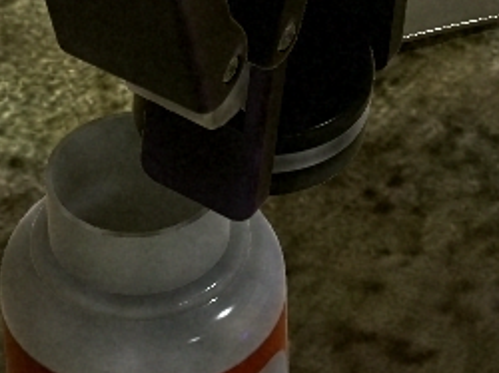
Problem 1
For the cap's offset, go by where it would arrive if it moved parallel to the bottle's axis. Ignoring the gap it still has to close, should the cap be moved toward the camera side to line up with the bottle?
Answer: Yes
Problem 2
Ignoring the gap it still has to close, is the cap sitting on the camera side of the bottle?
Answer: No
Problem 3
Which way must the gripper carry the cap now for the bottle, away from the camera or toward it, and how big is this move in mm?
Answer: Toward the camera, 1.3 mm.
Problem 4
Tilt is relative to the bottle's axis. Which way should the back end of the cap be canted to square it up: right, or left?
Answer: It should be canted left.
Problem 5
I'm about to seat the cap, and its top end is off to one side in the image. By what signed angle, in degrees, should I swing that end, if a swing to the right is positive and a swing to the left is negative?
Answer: -6°
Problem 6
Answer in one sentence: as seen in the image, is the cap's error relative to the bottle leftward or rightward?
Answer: Its error is rightward.
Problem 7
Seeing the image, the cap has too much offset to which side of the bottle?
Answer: The right
